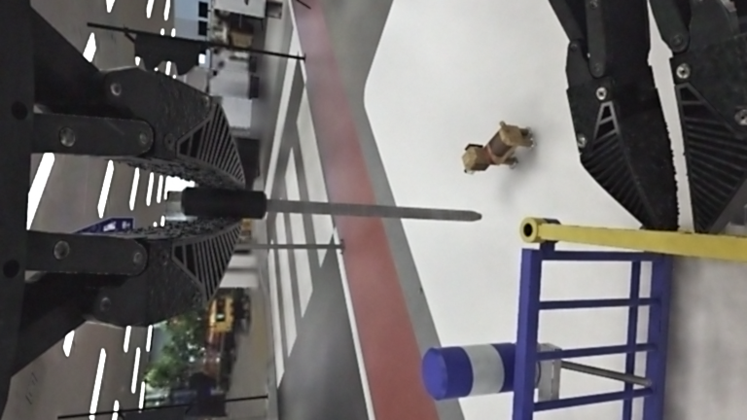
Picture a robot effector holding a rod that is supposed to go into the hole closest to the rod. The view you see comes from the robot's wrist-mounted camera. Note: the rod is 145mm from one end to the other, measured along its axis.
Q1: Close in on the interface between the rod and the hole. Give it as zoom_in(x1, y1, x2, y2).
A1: zoom_in(410, 140, 540, 270)
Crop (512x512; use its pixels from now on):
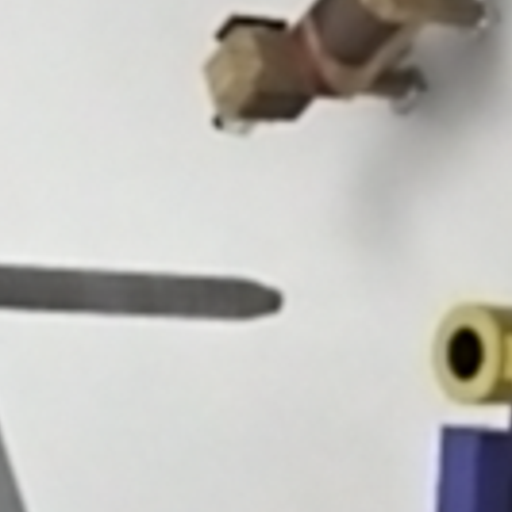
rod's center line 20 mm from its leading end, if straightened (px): (145, 295)
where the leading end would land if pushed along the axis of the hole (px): (442, 309)
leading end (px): (277, 301)
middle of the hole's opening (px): (464, 353)

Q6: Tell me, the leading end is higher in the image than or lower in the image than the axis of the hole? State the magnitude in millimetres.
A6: higher, 6.0 mm

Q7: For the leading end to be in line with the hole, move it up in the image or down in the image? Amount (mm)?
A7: down, 6.0 mm

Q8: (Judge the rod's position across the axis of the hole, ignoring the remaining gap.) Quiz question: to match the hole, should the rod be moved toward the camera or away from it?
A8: Toward it

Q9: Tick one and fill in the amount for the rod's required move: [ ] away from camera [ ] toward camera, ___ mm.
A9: Toward camera, 4.8 mm
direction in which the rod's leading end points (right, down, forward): [0.95, 0.05, 0.31]
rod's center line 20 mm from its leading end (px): (141, 294)
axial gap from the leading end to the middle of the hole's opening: 26.9 mm
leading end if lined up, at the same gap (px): (296, 347)
